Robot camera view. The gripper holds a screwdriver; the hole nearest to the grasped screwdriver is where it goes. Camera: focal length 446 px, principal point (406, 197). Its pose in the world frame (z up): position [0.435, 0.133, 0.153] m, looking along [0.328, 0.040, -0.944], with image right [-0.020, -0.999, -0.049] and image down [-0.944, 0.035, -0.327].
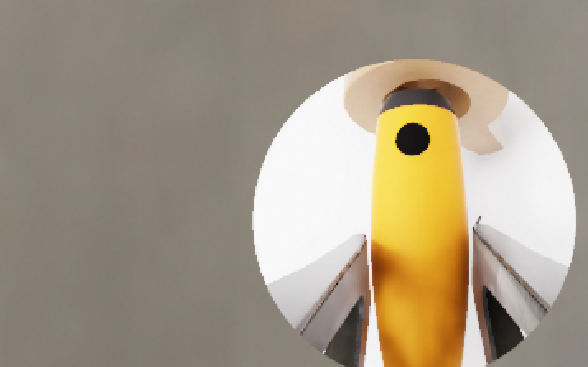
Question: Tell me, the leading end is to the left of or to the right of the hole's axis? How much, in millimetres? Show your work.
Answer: Leading end at (416, 101), hole at (426, 106)
Gap along the axis ≈ 4.0 mm
Pushed straight in, it lands at (416, 88)
Its miss has a component of 9.3 px to the left
Scale that way ≈ 3.37 px/mm
Offset = 9.3 / 3.37 = 2.8 mm
Final answer: Left, 2.8 mm

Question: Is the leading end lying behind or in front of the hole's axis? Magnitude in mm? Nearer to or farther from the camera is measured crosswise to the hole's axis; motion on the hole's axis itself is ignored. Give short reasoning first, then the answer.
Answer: Leading end at (416, 101), hole at (426, 106)
Gap along the axis ≈ 4.0 mm
Pushed straight in, it lands at (416, 88)
Its miss has a component of 18.2 px toward the viewer
Scale that way ≈ 1.81 px/mm
Offset = 18.2 / 1.81 = 10.1 mm
Final answer: In front, 10.1 mm

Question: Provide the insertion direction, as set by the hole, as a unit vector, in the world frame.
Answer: [1.00, 0.00, 0.00]

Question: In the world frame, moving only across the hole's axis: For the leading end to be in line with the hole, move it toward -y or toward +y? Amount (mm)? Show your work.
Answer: Move to the right ≈ 2.8 mm, along [0.00, -1.00, 0.00]
Move away from the viewer ≈ 10.0 mm, along [0.00, 0.00, -1.00]
y: 2.8 × -1.0 + 10.0 × 0.0 = -2.8 mm
Final answer: -y, 2.8 mm

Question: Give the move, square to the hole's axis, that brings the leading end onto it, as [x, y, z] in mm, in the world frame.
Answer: [0.0, -2.8, -10.0]

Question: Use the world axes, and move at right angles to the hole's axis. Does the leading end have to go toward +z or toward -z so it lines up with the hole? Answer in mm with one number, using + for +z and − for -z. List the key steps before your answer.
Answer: Move to the right ≈ 2.8 mm, along [0.00, -1.00, 0.00]
Move away from the viewer ≈ 10.0 mm, along [0.00, 0.00, -1.00]
z: 2.8 × 0.0 + 10.0 × -1.0 = -10.0 mm
Final answer: -10.0

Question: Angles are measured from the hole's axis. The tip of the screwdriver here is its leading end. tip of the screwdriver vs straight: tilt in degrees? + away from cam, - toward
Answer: -6°

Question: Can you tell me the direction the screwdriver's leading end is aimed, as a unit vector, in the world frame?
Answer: [0.99, -0.01, 0.11]

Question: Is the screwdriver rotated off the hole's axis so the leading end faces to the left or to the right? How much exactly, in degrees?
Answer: 0°
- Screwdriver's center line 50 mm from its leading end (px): (420, 280)
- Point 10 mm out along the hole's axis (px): (427, 135)
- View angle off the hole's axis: 59°
